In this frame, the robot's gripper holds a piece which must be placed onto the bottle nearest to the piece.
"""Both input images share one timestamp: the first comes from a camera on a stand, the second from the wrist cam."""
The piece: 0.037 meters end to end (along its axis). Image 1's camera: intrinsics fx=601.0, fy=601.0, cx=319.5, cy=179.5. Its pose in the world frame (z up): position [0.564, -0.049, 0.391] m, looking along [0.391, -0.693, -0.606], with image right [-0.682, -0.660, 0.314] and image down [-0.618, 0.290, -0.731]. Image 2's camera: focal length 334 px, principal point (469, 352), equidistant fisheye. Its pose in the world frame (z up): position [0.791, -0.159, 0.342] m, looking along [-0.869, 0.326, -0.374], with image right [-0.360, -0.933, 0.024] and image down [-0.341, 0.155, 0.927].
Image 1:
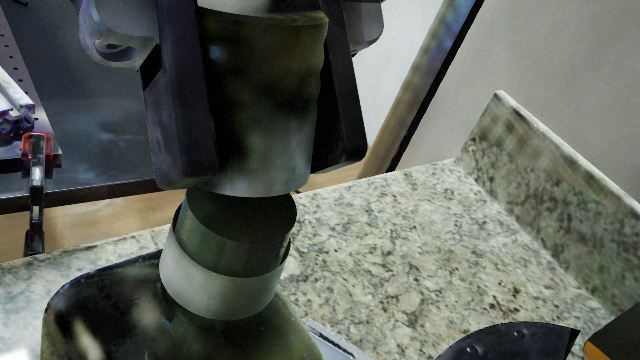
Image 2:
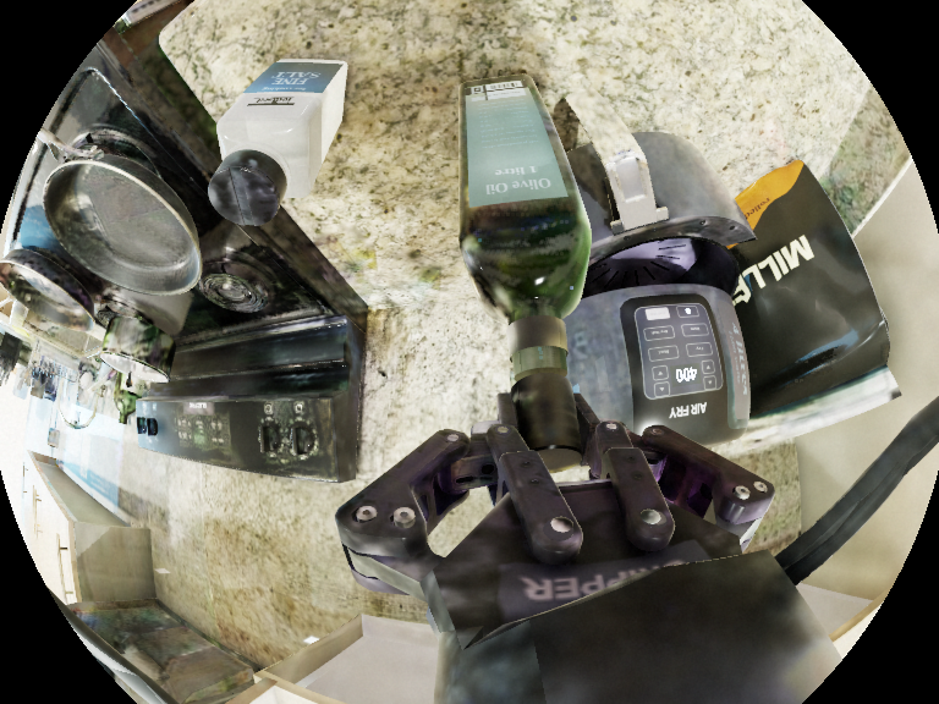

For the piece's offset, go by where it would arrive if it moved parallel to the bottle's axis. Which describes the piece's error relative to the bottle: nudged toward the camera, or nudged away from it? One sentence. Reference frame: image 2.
It's nudged toward the camera.

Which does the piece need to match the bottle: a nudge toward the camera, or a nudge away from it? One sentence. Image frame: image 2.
It needs a nudge away from the camera.

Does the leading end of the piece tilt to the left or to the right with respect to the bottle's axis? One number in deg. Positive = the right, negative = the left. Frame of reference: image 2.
-2

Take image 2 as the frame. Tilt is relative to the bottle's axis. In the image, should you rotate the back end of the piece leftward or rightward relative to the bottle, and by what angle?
Leftward, 2°

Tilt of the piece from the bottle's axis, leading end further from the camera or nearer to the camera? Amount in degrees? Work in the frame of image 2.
20° further

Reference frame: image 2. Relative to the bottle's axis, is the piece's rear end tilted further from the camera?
No

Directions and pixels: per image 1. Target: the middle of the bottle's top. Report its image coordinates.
(243, 201)

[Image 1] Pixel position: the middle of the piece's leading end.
(244, 169)

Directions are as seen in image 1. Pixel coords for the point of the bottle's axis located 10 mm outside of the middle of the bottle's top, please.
(253, 171)

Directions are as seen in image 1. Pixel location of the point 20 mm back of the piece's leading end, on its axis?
(251, 86)

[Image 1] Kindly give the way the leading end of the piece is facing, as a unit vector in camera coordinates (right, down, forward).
[-0.12, 0.91, 0.39]

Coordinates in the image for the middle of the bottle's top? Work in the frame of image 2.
(540, 376)

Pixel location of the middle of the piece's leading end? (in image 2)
(541, 392)

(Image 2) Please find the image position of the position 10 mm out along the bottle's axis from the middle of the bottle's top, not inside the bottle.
(542, 395)

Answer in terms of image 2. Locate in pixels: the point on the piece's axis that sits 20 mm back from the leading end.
(545, 427)

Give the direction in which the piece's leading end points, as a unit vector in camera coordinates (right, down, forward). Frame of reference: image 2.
[0.03, -0.75, 0.67]

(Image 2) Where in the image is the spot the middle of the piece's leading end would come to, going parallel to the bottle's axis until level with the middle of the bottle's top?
(539, 375)

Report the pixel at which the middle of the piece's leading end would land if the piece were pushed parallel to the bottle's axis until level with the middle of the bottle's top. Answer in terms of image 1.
(236, 195)

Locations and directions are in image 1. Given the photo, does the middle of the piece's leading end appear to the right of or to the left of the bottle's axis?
Left
